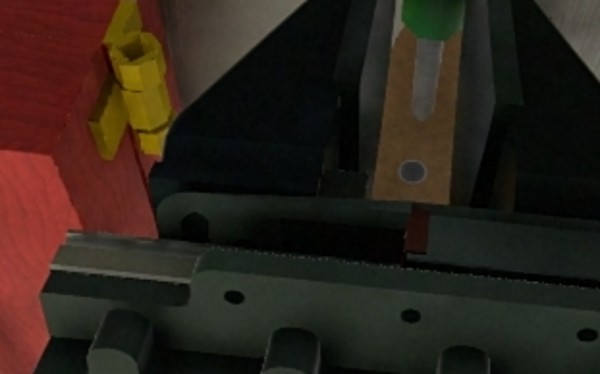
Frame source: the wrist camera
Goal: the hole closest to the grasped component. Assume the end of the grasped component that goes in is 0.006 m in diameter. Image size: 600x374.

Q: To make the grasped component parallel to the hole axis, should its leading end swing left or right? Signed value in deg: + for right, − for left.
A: 0

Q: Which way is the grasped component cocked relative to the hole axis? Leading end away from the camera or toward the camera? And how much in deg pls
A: Away, 10°

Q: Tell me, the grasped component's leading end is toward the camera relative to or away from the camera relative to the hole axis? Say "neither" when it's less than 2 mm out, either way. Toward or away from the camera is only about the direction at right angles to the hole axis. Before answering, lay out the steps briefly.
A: Leading end at (421, 115), hole at (412, 171)
Gap along the axis ≈ 16.9 mm
Pushed straight in, it lands at (416, 152)
Its miss has a component of 19.5 px away from the camera
Scale that way ≈ 2.94 px/mm
Offset = 19.5 / 2.94 = 6.6 mm
=> Away

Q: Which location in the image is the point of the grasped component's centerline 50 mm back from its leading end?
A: (434, 9)

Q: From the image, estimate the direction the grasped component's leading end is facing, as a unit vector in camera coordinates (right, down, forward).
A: [-0.04, 0.48, 0.87]

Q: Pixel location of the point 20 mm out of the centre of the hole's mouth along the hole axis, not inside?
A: (417, 128)
